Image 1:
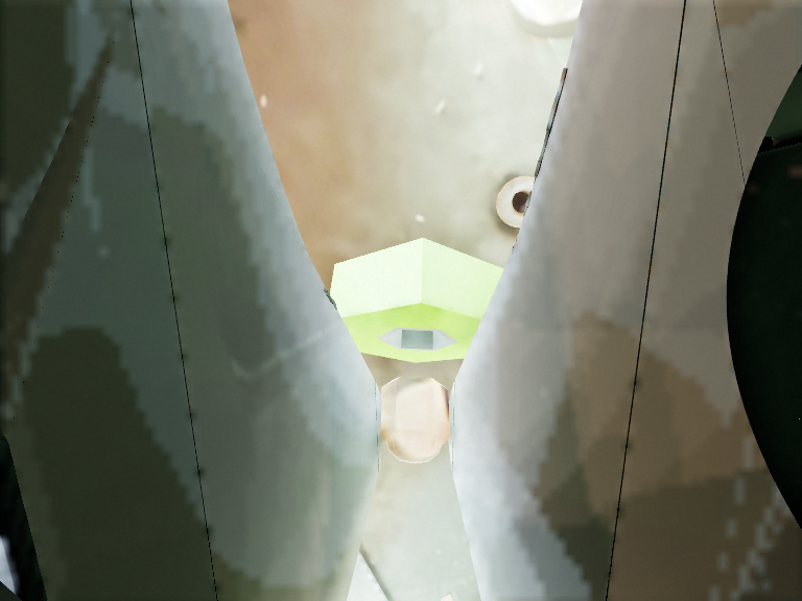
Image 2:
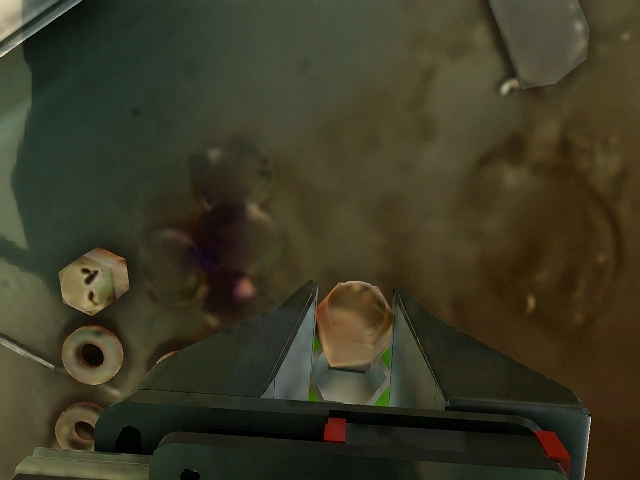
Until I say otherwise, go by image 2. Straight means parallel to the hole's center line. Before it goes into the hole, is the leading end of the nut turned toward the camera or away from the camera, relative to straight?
away

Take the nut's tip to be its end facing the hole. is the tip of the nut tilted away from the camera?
yes

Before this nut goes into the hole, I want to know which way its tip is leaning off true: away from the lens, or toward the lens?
Away from the lens
